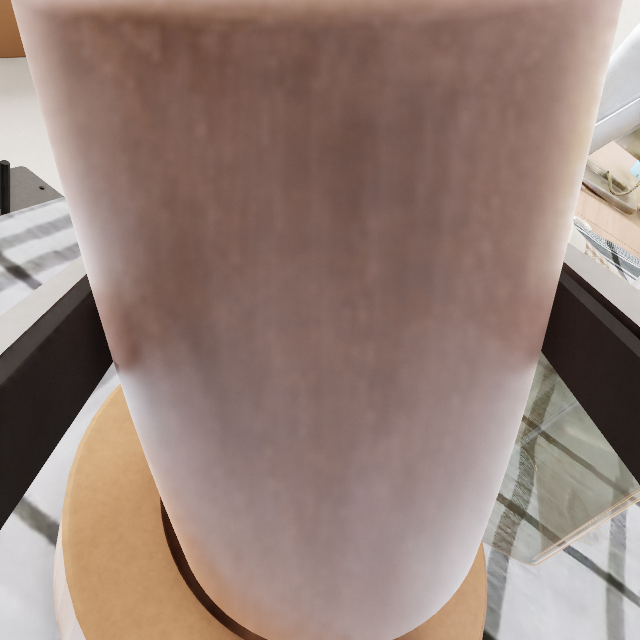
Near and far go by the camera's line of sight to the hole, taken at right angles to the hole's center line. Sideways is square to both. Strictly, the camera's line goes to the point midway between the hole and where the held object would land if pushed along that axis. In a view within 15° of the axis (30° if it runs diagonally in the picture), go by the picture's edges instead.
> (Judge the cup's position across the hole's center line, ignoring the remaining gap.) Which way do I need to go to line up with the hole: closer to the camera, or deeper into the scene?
Deeper into the scene.
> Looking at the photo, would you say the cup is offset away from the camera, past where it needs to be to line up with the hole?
No
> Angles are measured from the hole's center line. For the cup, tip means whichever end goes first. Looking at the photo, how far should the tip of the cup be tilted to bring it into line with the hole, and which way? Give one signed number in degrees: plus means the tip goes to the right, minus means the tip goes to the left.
-20°
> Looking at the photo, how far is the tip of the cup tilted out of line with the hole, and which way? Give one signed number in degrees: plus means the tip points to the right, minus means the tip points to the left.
20°
